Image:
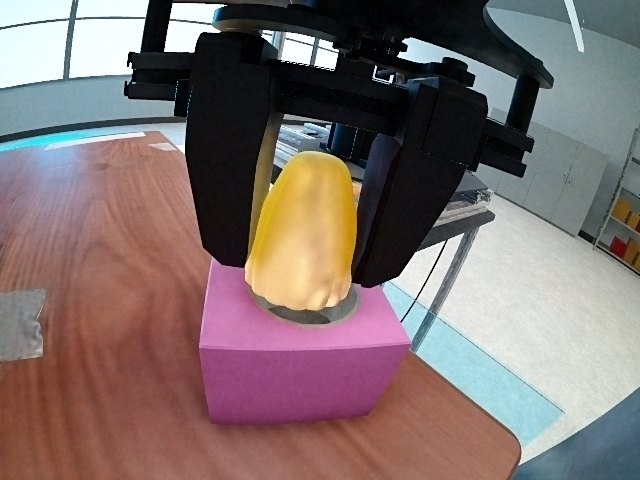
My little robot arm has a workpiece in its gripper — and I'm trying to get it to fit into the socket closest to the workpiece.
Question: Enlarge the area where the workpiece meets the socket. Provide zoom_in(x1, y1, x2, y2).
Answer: zoom_in(110, 90, 410, 390)
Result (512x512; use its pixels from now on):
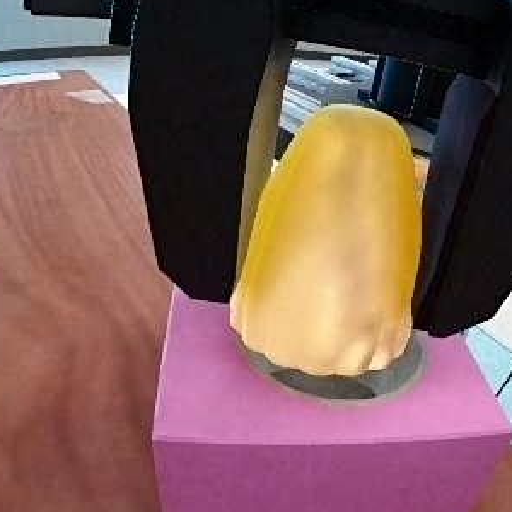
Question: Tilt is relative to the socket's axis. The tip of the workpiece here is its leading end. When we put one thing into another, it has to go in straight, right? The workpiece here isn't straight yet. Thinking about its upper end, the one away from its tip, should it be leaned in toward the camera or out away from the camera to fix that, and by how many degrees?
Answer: In toward the camera, 5 degrees.
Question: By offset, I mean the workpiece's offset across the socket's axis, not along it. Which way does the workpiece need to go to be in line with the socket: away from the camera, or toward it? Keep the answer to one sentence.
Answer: It needs to go away from the camera.
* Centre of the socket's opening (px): (334, 334)
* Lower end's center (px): (320, 324)
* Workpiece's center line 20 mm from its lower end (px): (341, 215)
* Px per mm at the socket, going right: 5.7
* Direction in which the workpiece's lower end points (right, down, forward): [-0.20, 0.90, 0.39]
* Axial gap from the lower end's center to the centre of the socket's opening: 0.25 cm
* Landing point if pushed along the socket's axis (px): (318, 335)
